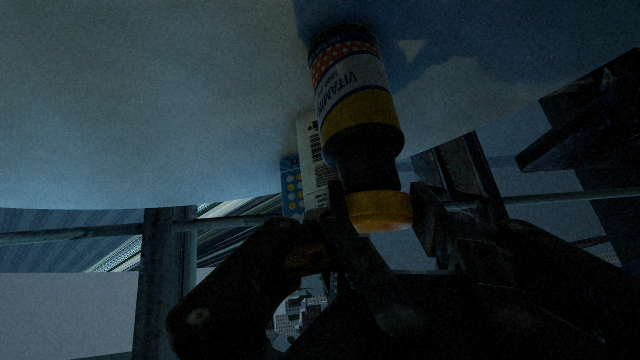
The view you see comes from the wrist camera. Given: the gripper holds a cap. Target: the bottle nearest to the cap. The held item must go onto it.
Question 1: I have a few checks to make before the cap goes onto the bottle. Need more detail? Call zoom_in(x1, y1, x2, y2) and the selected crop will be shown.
zoom_in(310, 160, 420, 270)
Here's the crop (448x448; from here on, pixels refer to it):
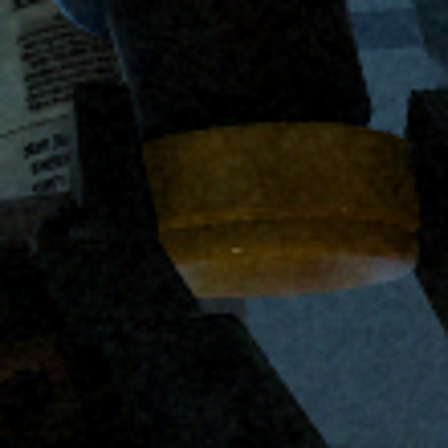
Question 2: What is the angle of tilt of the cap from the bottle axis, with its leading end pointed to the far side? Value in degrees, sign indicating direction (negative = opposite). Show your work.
Leading end at (256, 163)
10 mm back along its center line: (262, 238)
If it were straight, that would be at (271, 235)
The difference has a component of 2.1 px to the far side
At about 2.15 px/mm, that's 2.1 / 2.15 = 1.0 mm
Its back end leans asin(1.0 / 10) = 6° that way, so its leading end points to the near side
=> -6
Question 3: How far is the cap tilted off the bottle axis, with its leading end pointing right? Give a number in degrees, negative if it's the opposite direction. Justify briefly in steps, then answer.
Leading end at (256, 163)
10 mm back along its center line: (262, 238)
If it were straight, that would be at (271, 235)
The difference has a component of 9.3 px left
At about 7.84 px/mm, that's 9.3 / 7.84 = 1.2 mm
Its back end leans asin(1.2 / 10) = 7° that way, so its leading end points right
=> 7
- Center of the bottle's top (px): (253, 136)
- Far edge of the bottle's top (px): (261, 174)
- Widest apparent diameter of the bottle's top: 242 px
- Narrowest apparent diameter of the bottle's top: 82 px
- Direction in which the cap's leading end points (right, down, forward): [-0.03, -0.96, 0.29]
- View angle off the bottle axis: 70°
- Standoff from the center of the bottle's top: 3.7 mm
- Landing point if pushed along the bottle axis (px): (251, 137)
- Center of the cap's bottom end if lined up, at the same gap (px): (259, 162)
